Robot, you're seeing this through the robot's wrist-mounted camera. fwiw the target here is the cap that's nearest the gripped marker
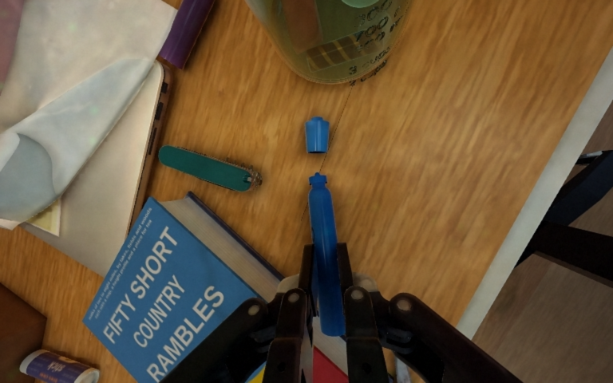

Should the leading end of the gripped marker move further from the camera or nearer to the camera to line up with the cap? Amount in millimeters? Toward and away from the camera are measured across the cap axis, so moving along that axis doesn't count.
Hard to tell from this view: somewhere between 11 mm nearer and 17 mm further. I'd look again from closer, or from another side.
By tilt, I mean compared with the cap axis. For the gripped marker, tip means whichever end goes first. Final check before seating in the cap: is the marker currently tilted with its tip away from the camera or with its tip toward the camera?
It is tilted with its tip 11° away from the camera.
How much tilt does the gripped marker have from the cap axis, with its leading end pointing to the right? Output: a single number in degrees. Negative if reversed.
-6
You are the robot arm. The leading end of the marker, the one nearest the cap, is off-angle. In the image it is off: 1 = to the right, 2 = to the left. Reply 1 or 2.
2
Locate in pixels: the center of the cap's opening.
[317, 152]
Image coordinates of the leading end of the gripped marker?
[317, 172]
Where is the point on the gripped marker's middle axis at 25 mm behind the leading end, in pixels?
[321, 207]
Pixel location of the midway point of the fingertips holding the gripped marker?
[326, 255]
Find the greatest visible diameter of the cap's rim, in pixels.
19
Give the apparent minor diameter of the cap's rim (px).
2
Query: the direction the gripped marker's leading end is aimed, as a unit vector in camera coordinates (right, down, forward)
[-0.11, -0.99, 0.11]
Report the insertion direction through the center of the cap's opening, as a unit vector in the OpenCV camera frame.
[0.00, -1.00, -0.08]
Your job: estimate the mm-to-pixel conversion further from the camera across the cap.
0.1
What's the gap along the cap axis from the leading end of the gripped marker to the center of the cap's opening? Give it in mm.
15 mm
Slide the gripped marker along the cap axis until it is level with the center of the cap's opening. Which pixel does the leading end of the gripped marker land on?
[317, 151]
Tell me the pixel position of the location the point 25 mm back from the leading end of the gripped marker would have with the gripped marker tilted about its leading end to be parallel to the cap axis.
[316, 206]
